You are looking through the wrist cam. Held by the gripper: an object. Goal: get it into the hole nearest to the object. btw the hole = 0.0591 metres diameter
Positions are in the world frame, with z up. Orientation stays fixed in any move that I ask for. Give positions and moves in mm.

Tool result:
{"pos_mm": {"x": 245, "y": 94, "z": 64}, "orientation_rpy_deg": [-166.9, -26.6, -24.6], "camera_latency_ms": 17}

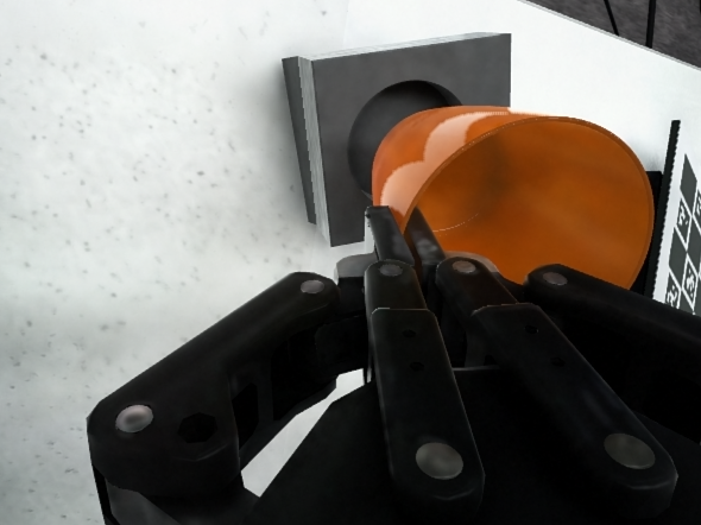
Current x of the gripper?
245
